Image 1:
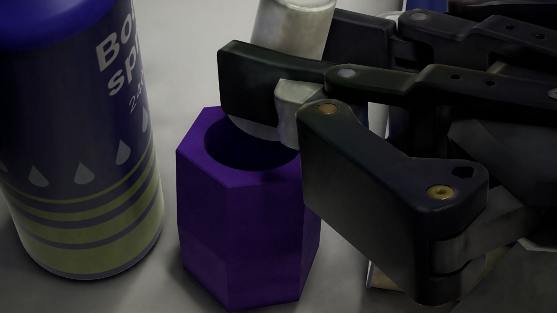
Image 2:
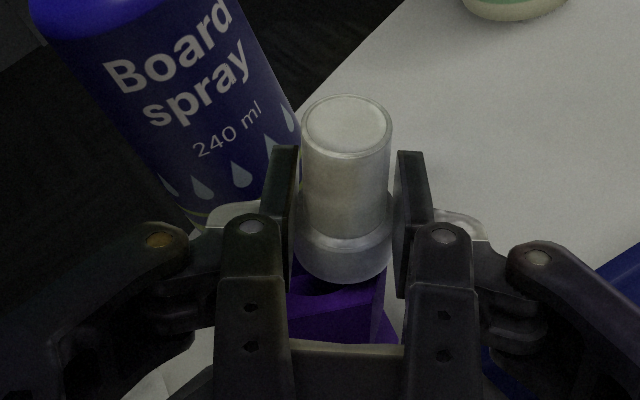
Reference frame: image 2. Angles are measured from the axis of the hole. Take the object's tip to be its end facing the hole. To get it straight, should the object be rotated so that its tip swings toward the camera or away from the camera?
Toward the camera
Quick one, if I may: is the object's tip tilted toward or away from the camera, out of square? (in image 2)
Away
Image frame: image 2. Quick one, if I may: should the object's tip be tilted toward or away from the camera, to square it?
Toward
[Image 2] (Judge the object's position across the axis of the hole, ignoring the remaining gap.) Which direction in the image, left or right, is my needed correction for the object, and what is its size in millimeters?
Left, 9.3 mm
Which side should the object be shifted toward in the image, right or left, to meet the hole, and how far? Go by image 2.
Left, 9.3 mm
